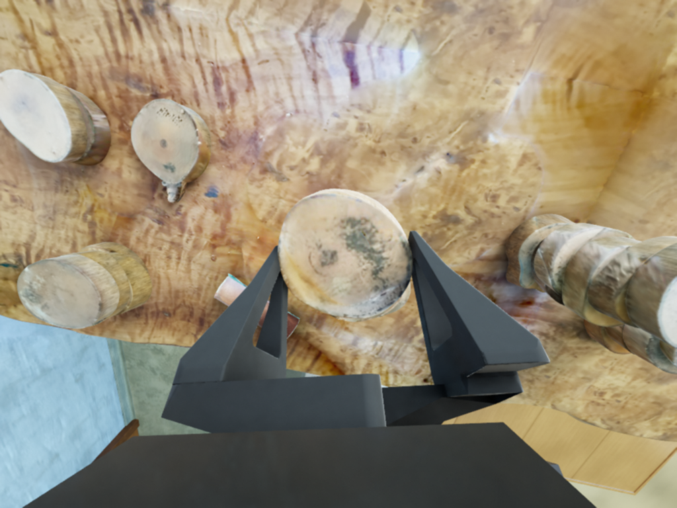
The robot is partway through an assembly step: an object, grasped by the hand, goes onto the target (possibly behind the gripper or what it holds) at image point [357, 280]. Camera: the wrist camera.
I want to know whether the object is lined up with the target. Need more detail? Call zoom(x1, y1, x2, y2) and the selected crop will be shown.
zoom(150, 40, 460, 350)
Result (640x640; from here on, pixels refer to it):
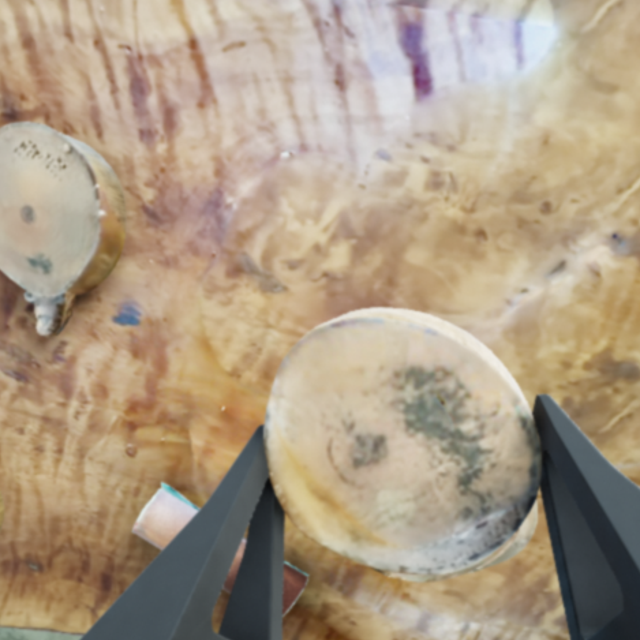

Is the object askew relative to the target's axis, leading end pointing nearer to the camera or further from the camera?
nearer

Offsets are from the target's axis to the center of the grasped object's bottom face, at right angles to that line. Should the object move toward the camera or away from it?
away

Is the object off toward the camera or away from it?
toward

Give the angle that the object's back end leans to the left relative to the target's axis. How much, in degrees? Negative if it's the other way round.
-1
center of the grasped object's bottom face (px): (408, 428)
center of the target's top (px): (427, 497)
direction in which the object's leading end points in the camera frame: [0.03, -0.35, 0.94]
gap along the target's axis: 18.3 mm
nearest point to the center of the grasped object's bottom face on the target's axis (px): (429, 520)
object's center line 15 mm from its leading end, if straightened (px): (408, 443)
